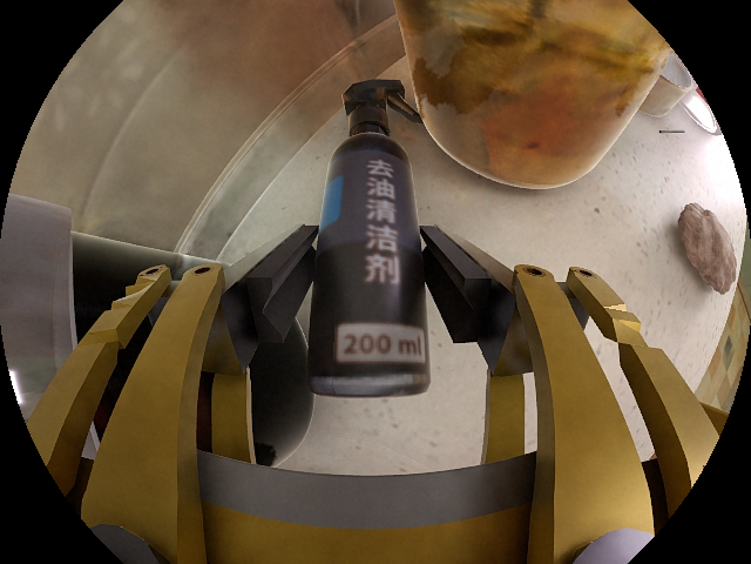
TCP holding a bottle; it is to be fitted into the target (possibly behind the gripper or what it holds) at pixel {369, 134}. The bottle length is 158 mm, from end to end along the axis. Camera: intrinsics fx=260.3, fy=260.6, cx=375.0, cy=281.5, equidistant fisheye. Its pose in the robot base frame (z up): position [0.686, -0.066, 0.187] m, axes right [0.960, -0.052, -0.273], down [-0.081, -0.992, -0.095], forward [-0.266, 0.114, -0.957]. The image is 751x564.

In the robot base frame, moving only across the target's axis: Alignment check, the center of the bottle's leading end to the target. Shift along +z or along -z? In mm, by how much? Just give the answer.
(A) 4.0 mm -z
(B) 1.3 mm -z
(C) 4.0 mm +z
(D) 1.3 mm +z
A
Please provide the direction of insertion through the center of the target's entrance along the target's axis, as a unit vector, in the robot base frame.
[-0.01, 1.00, 0.00]
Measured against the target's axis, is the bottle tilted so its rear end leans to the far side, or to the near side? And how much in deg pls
near side, 16°
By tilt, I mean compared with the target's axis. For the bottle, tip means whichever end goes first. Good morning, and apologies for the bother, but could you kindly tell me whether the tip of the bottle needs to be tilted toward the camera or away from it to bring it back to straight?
Toward
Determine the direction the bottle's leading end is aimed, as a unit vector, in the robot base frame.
[-0.04, 0.96, -0.29]
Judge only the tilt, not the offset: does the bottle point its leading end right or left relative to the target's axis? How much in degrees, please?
right, 3°
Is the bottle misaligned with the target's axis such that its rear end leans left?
yes
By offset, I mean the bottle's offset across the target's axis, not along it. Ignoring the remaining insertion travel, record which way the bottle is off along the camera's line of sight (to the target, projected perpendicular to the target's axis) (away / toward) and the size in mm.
Toward, 4.1 mm
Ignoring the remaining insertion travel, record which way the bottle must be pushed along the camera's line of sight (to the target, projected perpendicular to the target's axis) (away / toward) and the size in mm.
Away, 4.1 mm
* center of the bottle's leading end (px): (370, 136)
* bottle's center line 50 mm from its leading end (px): (369, 186)
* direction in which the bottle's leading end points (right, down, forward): [-0.01, -0.92, 0.39]
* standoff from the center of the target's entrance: 5.2 mm
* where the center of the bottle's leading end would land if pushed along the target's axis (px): (369, 130)
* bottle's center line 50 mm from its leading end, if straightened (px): (374, 199)
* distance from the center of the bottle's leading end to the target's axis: 4.1 mm
